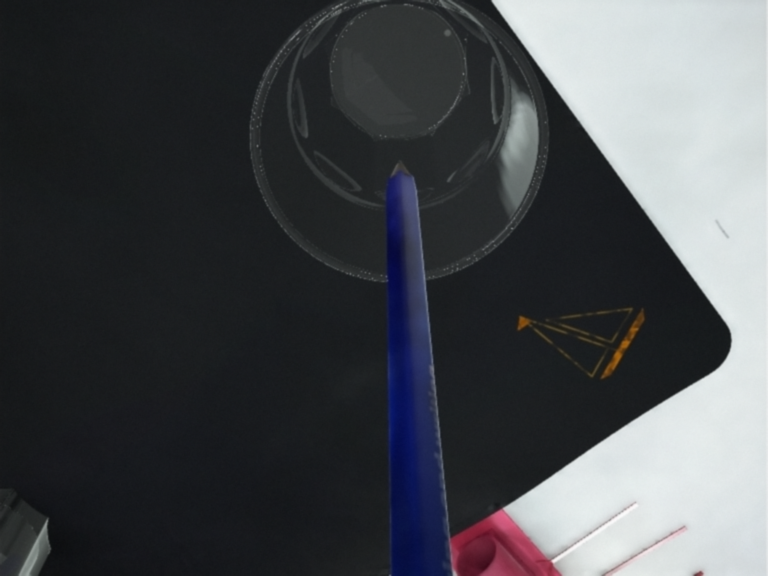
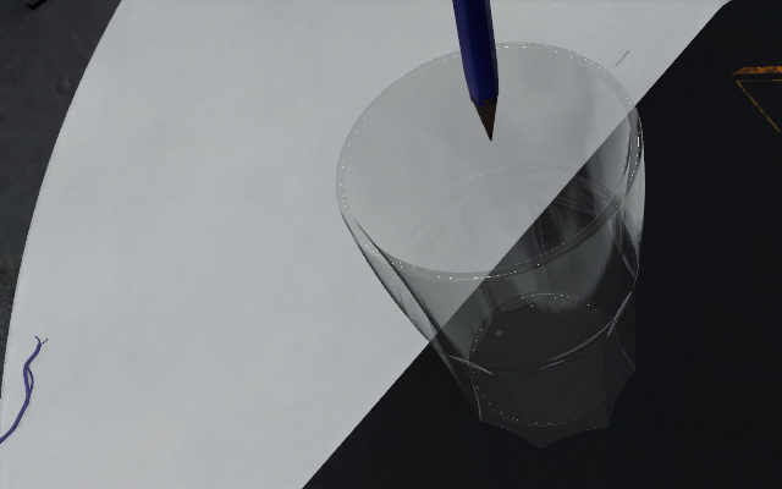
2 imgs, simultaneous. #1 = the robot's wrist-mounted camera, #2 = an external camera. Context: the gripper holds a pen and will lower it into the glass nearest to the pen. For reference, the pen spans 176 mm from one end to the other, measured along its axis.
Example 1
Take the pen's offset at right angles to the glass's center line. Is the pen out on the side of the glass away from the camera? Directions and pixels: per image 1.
Yes

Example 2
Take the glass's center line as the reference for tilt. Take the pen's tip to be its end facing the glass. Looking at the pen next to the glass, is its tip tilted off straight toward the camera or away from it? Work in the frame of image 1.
Its tip is tilted off toward the camera.

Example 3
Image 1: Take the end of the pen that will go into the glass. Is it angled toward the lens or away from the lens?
Toward the lens
